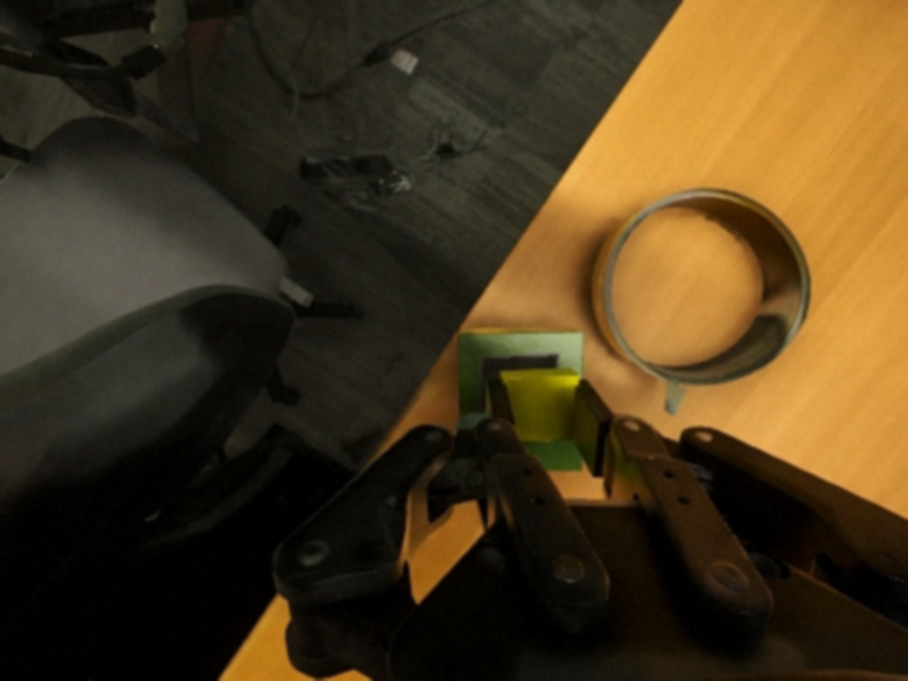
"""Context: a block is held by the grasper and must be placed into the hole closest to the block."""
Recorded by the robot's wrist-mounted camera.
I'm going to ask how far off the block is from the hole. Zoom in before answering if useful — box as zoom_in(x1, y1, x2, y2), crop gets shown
zoom_in(430, 300, 630, 500)
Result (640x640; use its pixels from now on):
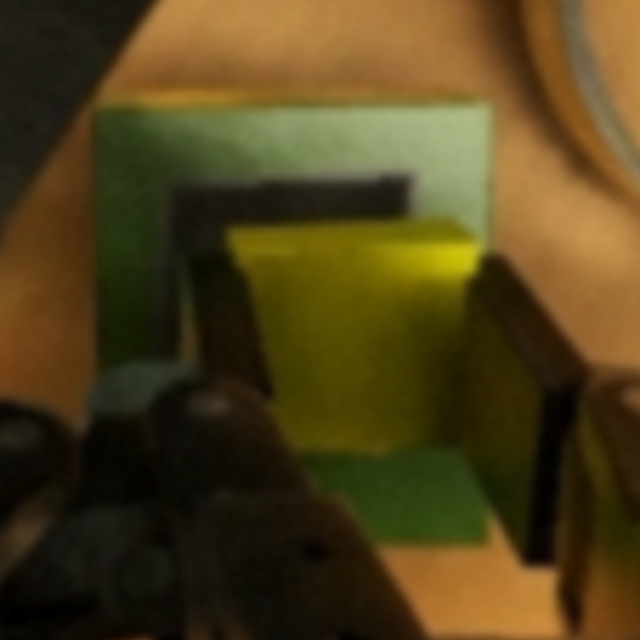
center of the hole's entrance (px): (283, 285)
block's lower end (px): (329, 314)
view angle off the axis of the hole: 13°
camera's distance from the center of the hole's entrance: 18.2 cm
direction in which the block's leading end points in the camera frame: [0.02, -0.16, 0.99]

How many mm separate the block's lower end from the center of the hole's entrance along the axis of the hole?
Can't tell exactly when looking along the axis: probably 0 to 7 mm. A look from the side would help.
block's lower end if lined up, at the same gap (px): (286, 292)
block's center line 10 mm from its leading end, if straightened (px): (340, 333)
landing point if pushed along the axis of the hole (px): (325, 307)

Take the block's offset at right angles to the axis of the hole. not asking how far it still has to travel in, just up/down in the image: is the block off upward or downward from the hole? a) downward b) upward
a

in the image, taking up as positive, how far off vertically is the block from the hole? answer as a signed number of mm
-3 mm
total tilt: 5°
